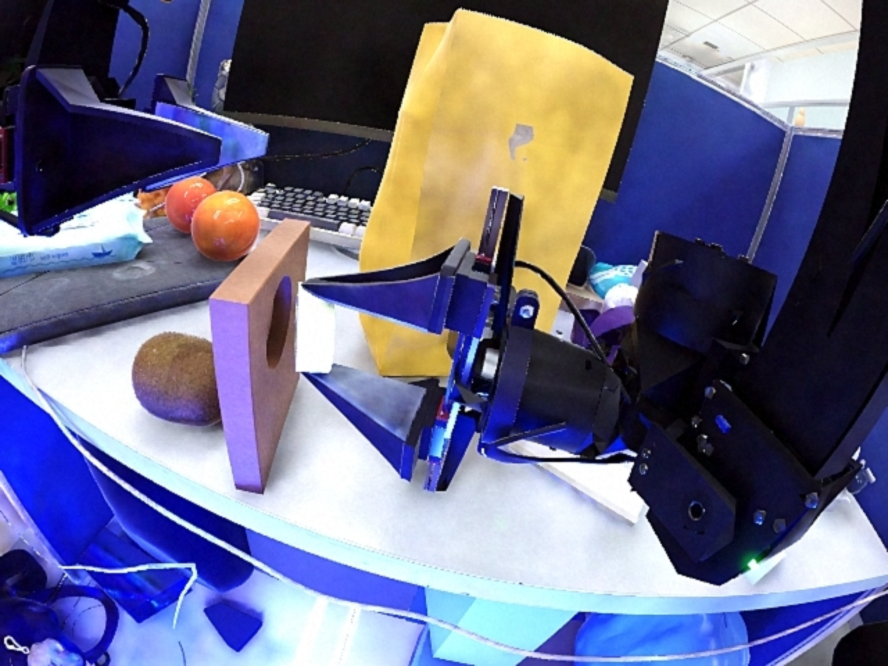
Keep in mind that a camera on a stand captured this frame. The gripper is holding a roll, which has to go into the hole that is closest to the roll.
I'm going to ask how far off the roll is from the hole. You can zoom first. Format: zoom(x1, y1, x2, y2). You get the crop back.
zoom(200, 220, 390, 410)
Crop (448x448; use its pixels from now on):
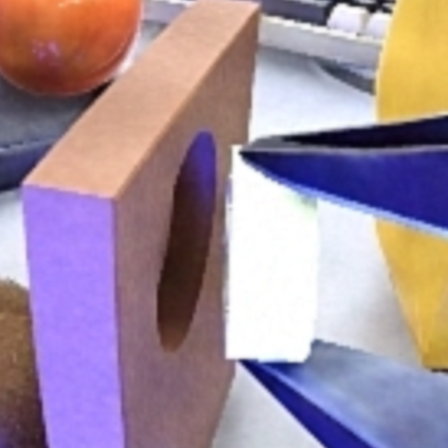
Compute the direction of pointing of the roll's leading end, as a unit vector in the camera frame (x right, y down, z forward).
[-0.92, -0.03, -0.38]
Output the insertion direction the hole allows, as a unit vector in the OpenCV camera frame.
[-0.97, -0.16, -0.18]
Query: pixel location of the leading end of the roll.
(225, 251)
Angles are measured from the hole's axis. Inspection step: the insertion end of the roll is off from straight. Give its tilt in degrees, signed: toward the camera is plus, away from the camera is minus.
12°
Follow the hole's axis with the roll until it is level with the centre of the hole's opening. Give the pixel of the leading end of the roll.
(187, 245)
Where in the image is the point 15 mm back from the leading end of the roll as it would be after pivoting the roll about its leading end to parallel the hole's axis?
(292, 262)
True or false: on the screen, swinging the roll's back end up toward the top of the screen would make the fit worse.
True
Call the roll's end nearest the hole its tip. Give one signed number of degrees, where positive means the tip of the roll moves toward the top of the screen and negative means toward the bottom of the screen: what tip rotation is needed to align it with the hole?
7
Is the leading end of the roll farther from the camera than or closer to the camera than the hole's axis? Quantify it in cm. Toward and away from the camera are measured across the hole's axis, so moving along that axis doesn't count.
Can't tell exactly from this view: somewhere between 0.30 cm closer and 1.10 cm farther. I'd look again from closer, or from another side.
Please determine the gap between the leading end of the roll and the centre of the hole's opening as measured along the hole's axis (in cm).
0.88 cm
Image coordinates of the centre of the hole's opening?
(188, 242)
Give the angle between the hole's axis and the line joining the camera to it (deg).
77°
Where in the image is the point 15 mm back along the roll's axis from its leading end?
(293, 253)
